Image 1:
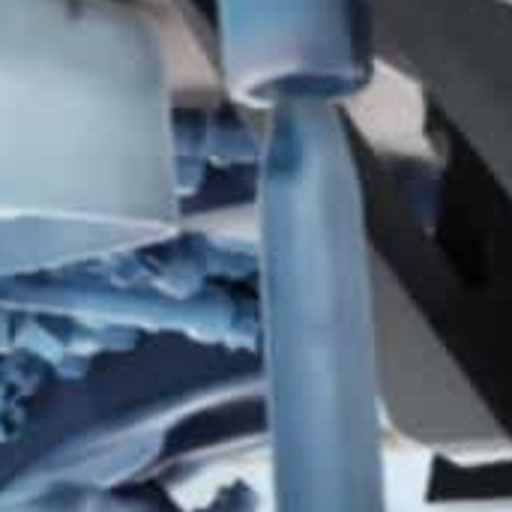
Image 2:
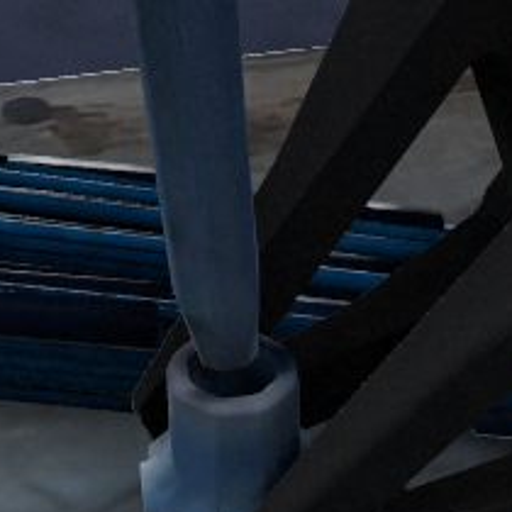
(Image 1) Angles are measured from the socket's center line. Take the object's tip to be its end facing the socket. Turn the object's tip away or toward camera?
toward
